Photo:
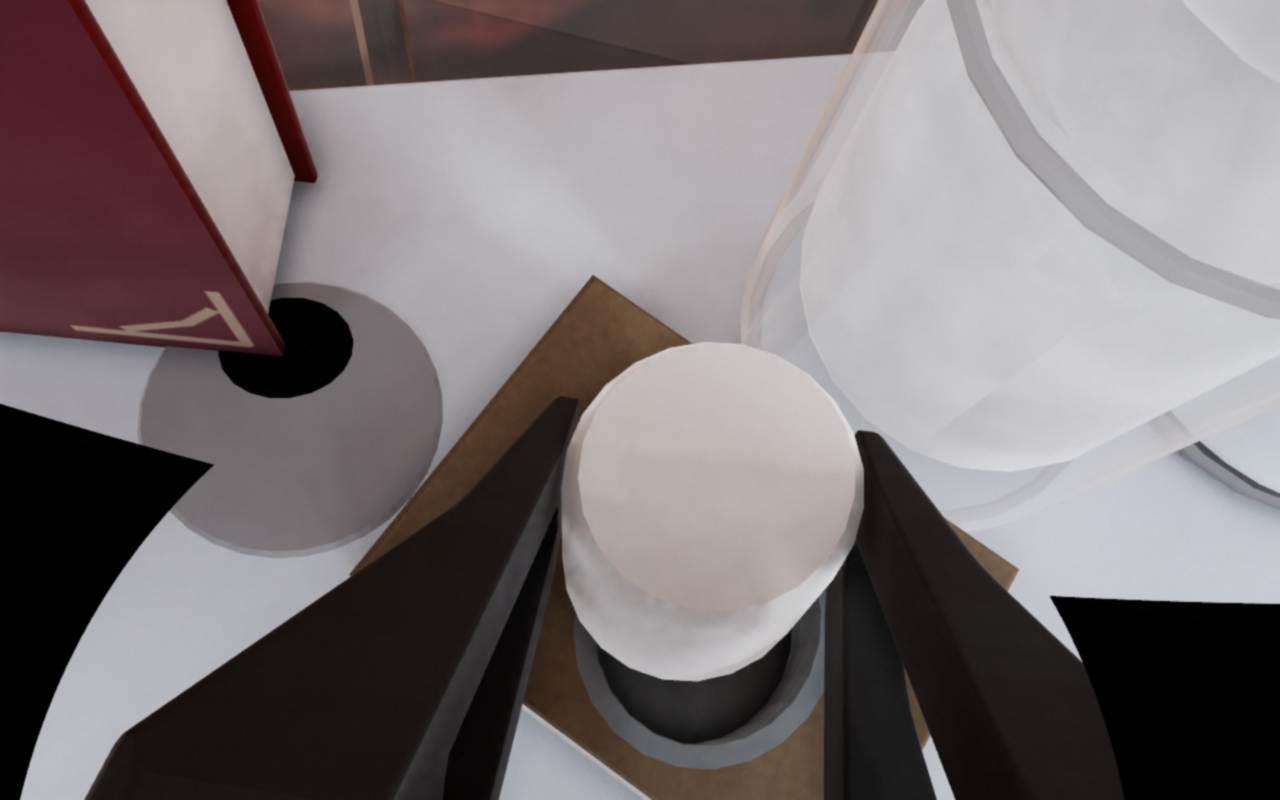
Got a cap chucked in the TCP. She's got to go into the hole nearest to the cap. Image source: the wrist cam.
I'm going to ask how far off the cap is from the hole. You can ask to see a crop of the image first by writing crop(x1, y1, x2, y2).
crop(340, 160, 980, 800)
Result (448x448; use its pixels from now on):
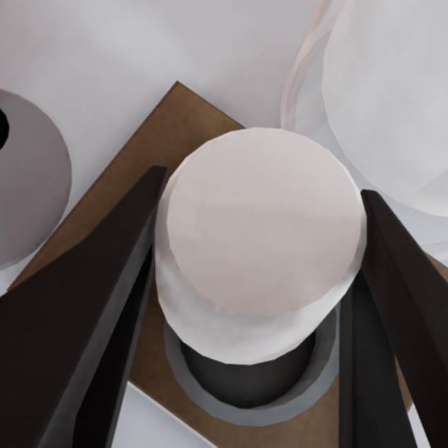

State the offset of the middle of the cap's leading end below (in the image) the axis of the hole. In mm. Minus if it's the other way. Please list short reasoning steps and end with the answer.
Leading end at (245, 271), hole at (258, 321)
Gap along the axis ≈ 20.3 mm
Pushed straight in, it lands at (230, 286)
Its miss has a component of 34.8 px toward the top of the picture
Scale that way ≈ 4.39 px/mm
Offset = 34.8 / 4.39 = 7.9 mm
So: -7.9

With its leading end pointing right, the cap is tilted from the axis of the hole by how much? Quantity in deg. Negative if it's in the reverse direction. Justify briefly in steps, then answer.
Leading end at (245, 271)
20 mm back along its center line: (257, 237)
If it were straight, that would be at (264, 251)
The difference has a component of 7.0 px left
At about 5.56 px/mm, that's 7.0 / 5.56 = 1.3 mm
Its back end leans asin(1.3 / 20) = 4° that way, so its leading end points right
So: 4

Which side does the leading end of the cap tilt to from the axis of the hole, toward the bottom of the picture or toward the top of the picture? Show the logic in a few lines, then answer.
Leading end at (245, 271)
20 mm back along its center line: (257, 237)
If it were straight, that would be at (264, 251)
The difference has a component of 14.1 px toward the top of the picture
At about 5.55 px/mm, that's 14.1 / 5.55 = 2.5 mm
Its back end leans asin(2.5 / 20) = 7° that way, so its leading end points toward the bottom of the picture
So: Down

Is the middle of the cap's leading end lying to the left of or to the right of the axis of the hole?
Left

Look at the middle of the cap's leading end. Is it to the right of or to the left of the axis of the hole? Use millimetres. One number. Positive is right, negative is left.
-6.5
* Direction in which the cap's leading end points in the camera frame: [-0.06, 0.44, 0.90]
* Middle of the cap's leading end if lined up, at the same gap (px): (277, 311)
